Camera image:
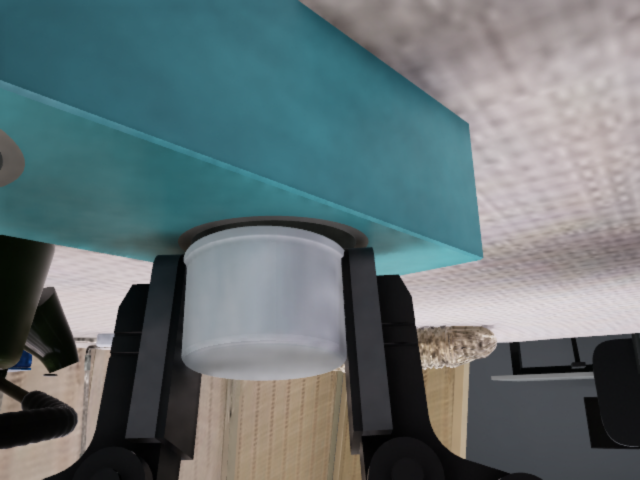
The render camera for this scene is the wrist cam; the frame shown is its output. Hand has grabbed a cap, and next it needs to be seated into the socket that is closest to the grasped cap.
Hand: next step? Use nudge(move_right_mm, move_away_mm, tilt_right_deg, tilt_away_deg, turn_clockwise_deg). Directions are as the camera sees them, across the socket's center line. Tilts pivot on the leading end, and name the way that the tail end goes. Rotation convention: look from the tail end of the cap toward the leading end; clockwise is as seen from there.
nudge(1.6, 0.3, 0, 10, 0)
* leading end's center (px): (266, 262)
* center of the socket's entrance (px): (274, 245)
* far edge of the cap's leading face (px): (267, 291)
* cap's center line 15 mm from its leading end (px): (266, 331)
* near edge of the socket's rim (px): (275, 220)
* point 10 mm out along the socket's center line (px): (274, 292)
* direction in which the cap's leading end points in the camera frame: [-0.03, -0.90, 0.44]
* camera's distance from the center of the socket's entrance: 11.8 cm
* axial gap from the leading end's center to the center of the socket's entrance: 3.7 mm
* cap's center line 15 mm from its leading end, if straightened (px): (266, 333)
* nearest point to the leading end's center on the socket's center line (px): (274, 262)
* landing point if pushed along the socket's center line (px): (266, 245)
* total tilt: 9.9 deg
